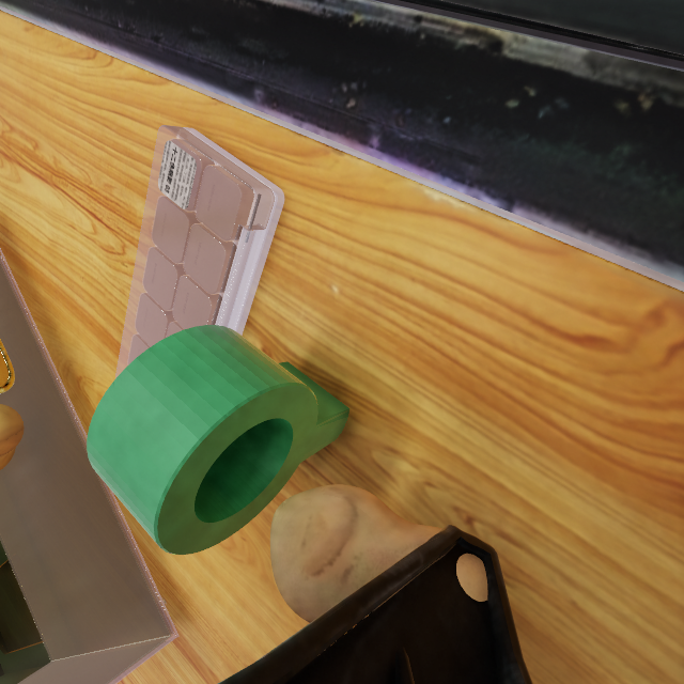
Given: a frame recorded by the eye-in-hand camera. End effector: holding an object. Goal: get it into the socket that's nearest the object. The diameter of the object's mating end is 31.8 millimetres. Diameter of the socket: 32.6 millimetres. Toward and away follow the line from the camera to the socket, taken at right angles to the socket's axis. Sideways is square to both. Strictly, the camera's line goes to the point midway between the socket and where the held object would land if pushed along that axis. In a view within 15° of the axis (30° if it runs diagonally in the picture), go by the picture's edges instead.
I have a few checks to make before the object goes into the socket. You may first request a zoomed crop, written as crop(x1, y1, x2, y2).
crop(110, 340, 380, 610)
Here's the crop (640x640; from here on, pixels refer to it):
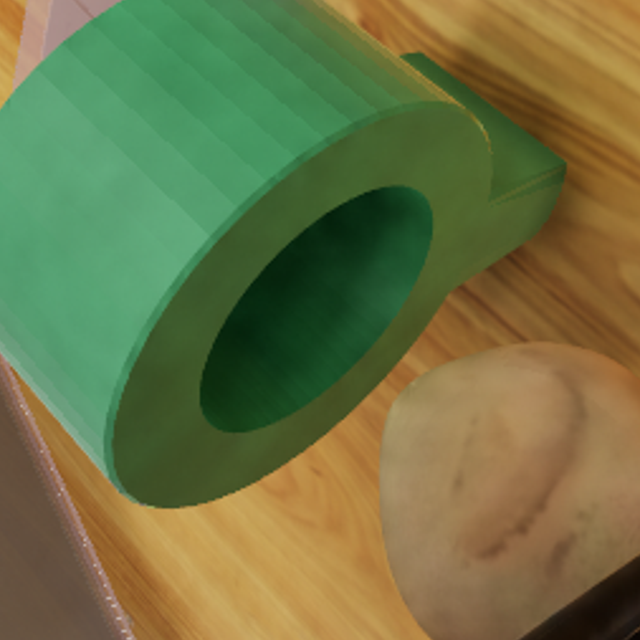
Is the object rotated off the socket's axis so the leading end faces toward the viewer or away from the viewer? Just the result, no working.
toward
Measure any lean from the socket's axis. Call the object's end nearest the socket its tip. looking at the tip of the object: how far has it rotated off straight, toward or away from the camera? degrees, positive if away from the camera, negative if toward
-8°
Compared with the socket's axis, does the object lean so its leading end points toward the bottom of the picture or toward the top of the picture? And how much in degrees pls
6° down
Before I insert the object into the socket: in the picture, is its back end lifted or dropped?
Lifted
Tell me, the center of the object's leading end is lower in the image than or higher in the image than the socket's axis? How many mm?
1.4 mm lower
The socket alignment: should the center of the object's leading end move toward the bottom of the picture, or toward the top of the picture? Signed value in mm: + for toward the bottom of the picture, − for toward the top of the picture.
-1.4
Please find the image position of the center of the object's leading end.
(398, 398)
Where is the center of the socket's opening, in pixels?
(325, 309)
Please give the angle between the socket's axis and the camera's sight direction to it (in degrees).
64
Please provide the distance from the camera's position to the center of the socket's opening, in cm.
14.1 cm
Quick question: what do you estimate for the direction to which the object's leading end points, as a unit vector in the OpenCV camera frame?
[-0.82, -0.49, 0.30]
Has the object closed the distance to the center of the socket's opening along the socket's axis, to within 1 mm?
no
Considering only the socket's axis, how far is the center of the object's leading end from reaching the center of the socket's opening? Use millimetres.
13.0 mm
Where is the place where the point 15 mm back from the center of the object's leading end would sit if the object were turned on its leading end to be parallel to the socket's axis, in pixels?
(501, 496)
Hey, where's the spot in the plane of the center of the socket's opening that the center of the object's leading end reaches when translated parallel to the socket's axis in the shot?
(317, 321)
